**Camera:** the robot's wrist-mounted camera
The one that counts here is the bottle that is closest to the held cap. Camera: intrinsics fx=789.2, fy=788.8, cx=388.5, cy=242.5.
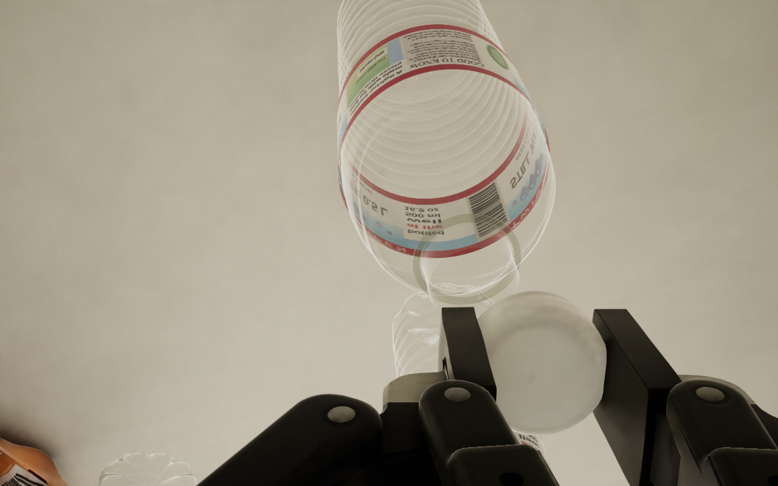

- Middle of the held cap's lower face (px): [531, 353]
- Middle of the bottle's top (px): [474, 285]
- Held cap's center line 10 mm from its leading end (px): [540, 372]
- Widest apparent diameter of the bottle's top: 93 px
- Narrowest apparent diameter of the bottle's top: 72 px
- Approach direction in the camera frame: [-0.08, -0.56, 0.83]
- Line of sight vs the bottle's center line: 38°
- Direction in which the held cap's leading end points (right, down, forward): [-0.01, -0.24, 0.97]
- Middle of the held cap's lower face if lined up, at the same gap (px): [496, 364]
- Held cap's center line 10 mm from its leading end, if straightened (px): [543, 387]
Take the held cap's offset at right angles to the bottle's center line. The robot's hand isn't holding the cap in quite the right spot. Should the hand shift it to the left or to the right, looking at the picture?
It should shift it to the left.
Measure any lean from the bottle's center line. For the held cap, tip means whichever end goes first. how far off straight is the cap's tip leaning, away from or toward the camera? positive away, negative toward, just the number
+20°
